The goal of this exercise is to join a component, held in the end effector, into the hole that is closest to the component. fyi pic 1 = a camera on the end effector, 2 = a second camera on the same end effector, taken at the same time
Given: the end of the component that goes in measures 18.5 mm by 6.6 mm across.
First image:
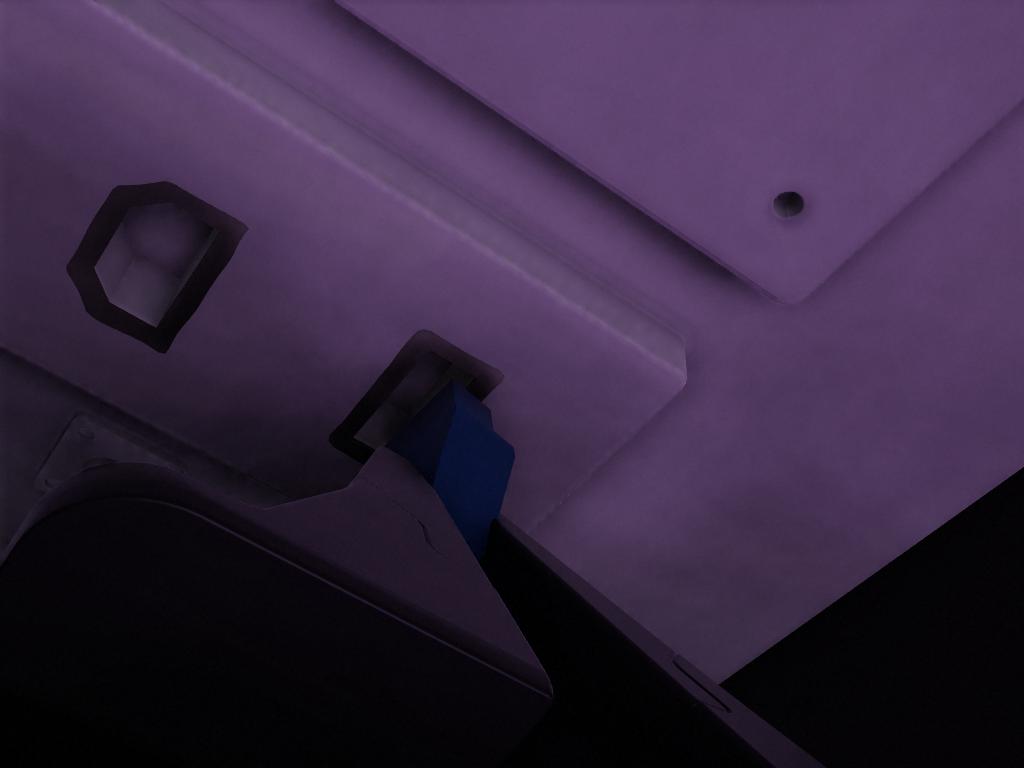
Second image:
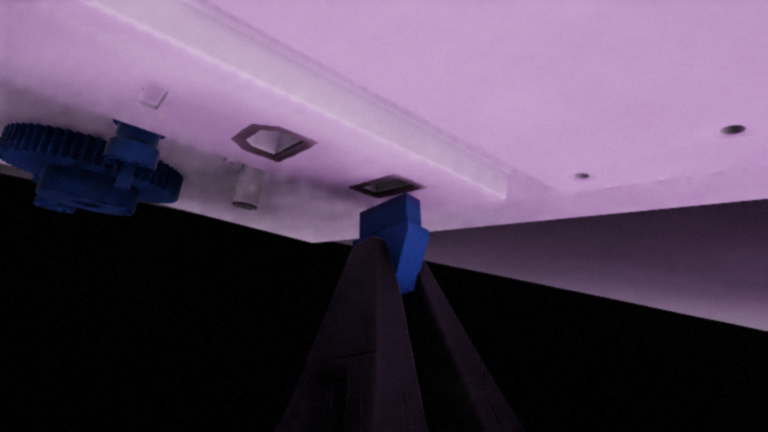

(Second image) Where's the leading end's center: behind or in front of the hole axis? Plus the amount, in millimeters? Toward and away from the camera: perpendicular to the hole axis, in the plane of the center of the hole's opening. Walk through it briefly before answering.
The second image: leading end at (388, 206), hole at (385, 187)
The first image: leading end at (421, 443), hole at (412, 410)
Let g be the gap along the axis, d the offset away from the second image's camera, and s the offset to the right in the second image
s ≈ 1.8 mm
In the second image it looks 5.5 mm out along the axis: 0.95 g + 0.3 d = 5.5
In the first image it looks 3.9 mm out along the axis: 0.65 g + 0.74 d - 0.16 s = 3.9
Solving: g = 5.5 mm, d = 0.8 mm
So: 0.8 mm behind

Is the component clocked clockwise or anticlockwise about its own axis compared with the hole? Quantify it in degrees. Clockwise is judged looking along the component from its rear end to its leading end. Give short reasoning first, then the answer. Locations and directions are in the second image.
Across its leading end, its midline runs from (366, 216) to (413, 196)
Matched to the hole, that would run from (370, 217) to (409, 194)
So it's rolled about 8° clockwise
So: 8 degrees clockwise

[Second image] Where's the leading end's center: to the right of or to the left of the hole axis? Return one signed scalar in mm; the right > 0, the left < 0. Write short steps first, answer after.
Leading end at (388, 206), hole at (385, 187)
Gap along the axis ≈ 5.5 mm
Pushed straight in, it lands at (391, 189)
Its miss has a component of 6.1 px to the right
Scale that way ≈ 3.31 px/mm
Offset = 6.1 / 3.31 = 1.8 mm
So: 1.8

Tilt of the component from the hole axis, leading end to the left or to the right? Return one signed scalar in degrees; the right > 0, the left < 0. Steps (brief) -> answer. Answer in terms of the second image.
Leading end at (388, 206)
10 mm back along its center line: (389, 237)
If it were straight, that would be at (384, 239)
The difference has a component of 5.3 px to the right
At about 3.43 px/mm, that's 5.3 / 3.43 = 1.5 mm
Its rear end leans asin(1.5 / 10) = 9° that way, so its leading end points to the left
So: -9

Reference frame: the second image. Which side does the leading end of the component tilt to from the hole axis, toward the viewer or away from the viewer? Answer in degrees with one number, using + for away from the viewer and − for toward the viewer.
13

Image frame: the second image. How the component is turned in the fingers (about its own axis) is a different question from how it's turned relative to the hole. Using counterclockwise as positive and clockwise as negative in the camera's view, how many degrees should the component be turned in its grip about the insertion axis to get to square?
+8°

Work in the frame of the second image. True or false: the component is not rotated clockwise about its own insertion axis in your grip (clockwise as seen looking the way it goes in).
False
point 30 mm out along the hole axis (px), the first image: (377, 586)
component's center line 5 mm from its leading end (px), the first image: (422, 463)
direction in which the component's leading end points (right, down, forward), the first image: [-0.09, -0.44, 0.89]
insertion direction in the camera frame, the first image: [0.06, -0.62, 0.78]
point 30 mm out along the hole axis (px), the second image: (370, 287)
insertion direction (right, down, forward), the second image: [0.15, -0.96, 0.24]
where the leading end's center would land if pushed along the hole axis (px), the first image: (426, 415)

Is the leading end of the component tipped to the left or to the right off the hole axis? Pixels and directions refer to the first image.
left

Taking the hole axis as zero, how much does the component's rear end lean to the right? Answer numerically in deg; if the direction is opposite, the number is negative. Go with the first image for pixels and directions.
6
